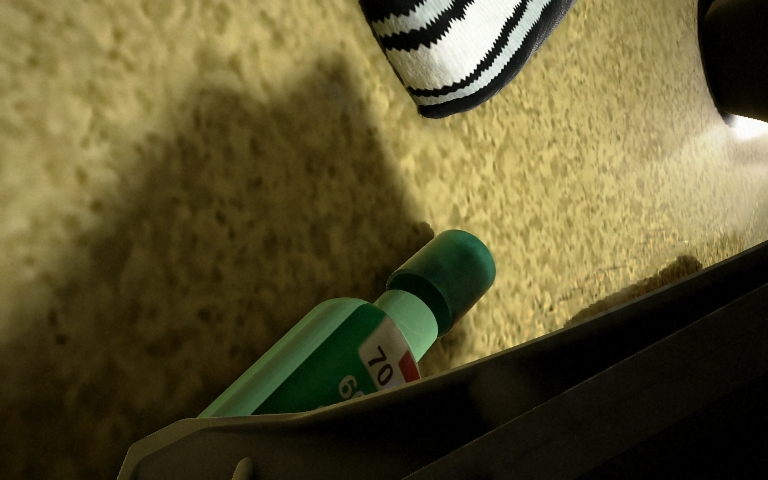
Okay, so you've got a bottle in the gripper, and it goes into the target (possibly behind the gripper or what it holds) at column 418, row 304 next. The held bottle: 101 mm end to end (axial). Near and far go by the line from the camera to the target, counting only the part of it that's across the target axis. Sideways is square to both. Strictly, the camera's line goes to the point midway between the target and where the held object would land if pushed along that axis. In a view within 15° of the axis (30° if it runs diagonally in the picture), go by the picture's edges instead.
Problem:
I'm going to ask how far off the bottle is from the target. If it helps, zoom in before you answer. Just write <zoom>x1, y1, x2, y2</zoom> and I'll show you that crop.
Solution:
<zoom>260, 220, 450, 410</zoom>
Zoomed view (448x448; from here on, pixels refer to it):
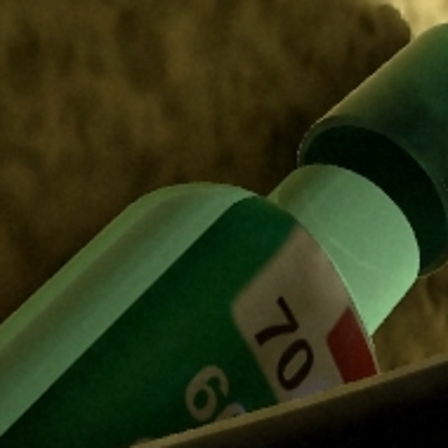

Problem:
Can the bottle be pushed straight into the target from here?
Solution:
Not yet. Swing the bottle's tail end 3° up in the image, pivoting on its leading end. Move the bottle 1 mm up in the image and 2 mm toward the camera. Then guide it straight in.

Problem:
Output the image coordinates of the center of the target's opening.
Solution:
(373, 200)

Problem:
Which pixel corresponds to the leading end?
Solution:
(346, 233)

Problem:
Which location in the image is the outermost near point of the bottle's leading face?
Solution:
(387, 194)

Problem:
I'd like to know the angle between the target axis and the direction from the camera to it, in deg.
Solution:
49°

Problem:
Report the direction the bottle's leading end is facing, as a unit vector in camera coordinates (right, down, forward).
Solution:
[0.53, -0.49, 0.69]

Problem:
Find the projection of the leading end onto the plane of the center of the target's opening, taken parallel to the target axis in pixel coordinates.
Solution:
(369, 211)

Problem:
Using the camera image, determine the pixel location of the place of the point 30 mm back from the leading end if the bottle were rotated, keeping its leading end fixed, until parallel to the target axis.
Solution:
(184, 389)
